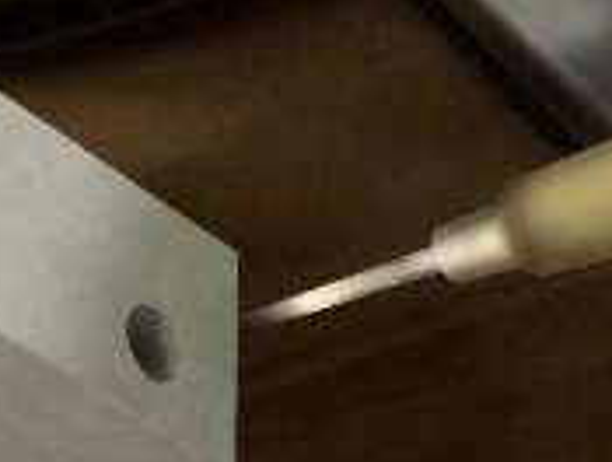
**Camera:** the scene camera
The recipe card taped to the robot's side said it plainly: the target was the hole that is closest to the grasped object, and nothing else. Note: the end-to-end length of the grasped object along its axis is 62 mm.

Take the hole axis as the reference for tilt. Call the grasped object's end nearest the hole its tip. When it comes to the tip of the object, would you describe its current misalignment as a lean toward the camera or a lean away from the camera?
Toward
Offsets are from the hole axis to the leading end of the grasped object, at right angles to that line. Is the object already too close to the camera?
No
